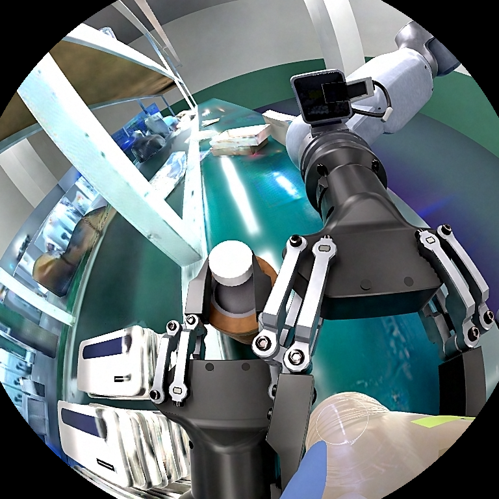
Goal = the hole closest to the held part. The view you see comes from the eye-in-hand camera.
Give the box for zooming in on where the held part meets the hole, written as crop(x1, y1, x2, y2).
crop(180, 200, 310, 330)
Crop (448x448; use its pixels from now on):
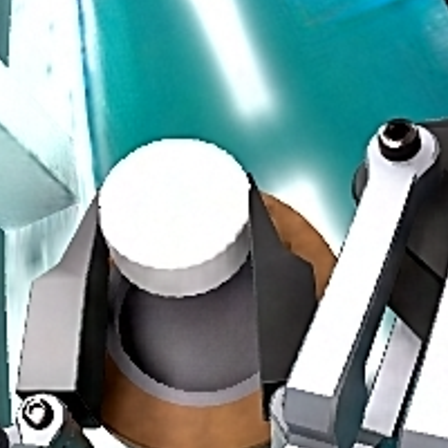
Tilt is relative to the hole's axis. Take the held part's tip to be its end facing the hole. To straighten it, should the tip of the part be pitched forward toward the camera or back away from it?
The tip should be pitched back away from the camera.
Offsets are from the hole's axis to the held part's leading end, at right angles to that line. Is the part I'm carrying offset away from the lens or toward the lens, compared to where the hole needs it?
It's offset away from the lens.
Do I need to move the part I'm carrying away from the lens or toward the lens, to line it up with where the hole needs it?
I need to move it toward the lens.
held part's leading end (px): [181, 231]
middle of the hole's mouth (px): [200, 307]
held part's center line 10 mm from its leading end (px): [176, 209]
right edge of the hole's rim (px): [287, 296]
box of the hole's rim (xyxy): [113, 229, 288, 392]
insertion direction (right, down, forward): [-0.02, 0.54, 0.84]
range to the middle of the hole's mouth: 16.4 cm
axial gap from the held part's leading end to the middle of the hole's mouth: 4.1 mm
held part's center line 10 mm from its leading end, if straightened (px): [178, 211]
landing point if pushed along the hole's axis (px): [181, 238]
